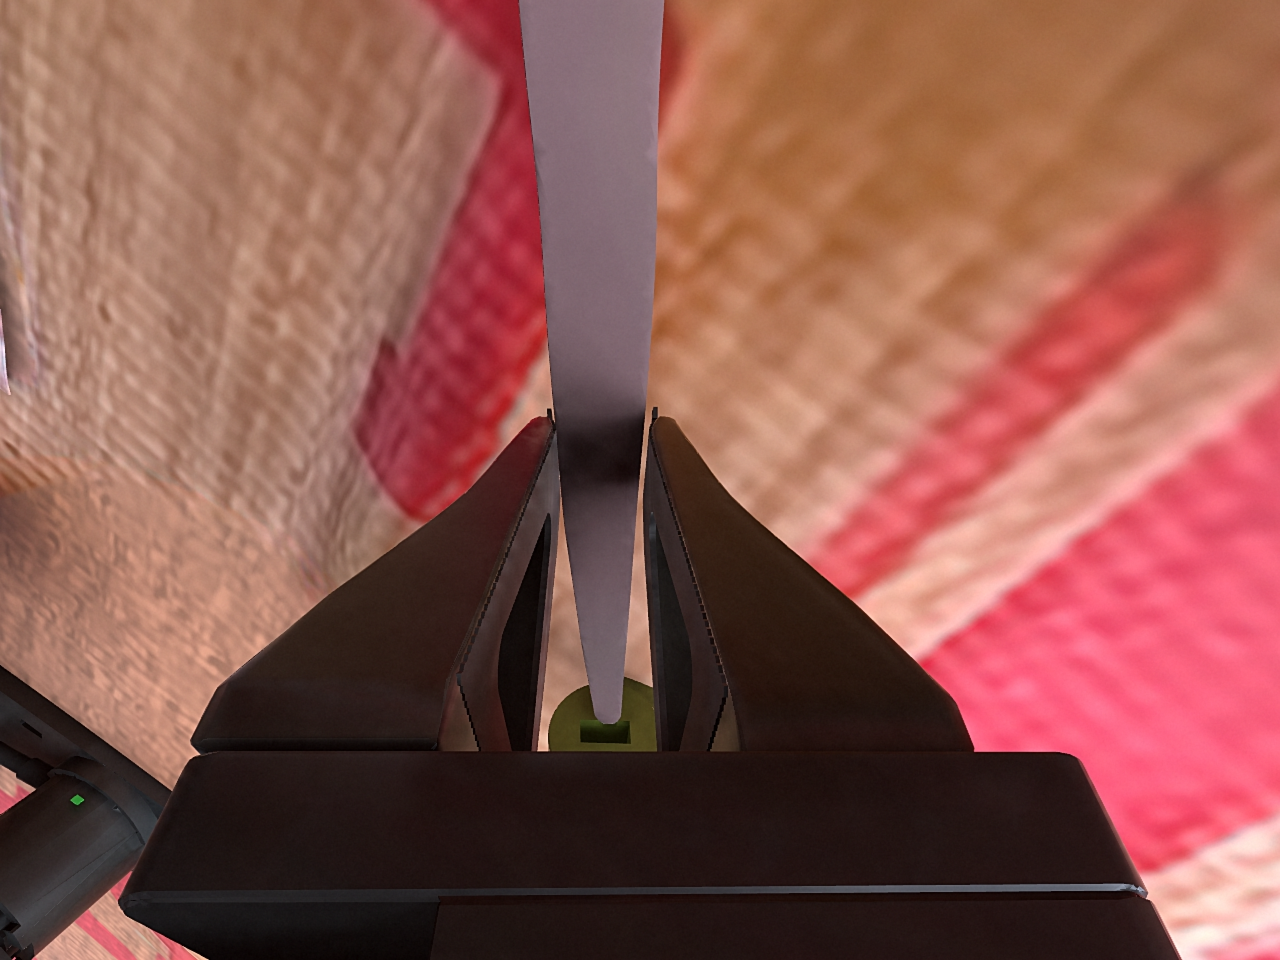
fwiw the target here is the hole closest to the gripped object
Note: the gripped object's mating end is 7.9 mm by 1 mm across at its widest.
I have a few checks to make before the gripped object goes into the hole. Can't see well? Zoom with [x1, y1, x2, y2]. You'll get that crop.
[510, 620, 670, 780]
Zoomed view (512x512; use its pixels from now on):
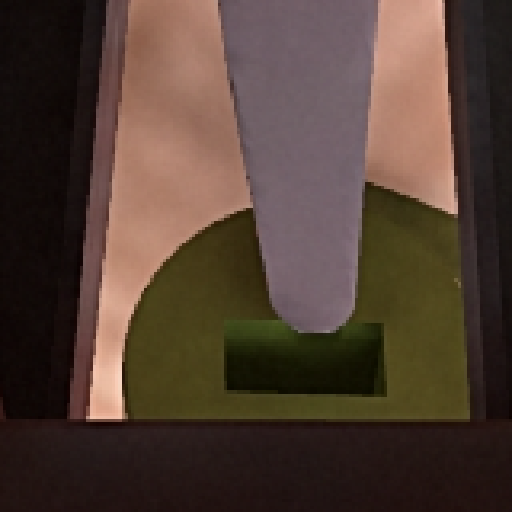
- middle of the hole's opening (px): (304, 357)
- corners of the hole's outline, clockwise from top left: (224, 318), (386, 323), (386, 396), (220, 391)
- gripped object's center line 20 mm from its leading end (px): (311, 156)
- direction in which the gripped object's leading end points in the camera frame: [-0.02, 0.84, 0.54]

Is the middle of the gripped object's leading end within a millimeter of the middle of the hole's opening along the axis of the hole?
yes
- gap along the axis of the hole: 0.1 cm
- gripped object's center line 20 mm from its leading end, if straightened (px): (325, 187)
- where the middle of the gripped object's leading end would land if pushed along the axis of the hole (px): (312, 335)

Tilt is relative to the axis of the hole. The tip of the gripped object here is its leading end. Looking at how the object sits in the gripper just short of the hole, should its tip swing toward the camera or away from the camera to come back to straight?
Its tip should swing 8° away from the camera.

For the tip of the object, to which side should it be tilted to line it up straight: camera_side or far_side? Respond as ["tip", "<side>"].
["tip", "far_side"]

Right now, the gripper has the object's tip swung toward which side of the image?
Right

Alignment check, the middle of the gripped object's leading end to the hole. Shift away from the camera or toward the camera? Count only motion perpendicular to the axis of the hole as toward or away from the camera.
toward

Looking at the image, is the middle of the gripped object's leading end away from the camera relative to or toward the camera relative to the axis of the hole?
away

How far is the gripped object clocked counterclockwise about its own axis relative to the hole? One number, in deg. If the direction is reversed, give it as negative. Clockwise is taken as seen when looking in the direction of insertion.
+1

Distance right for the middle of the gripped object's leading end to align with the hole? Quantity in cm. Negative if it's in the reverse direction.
0.0
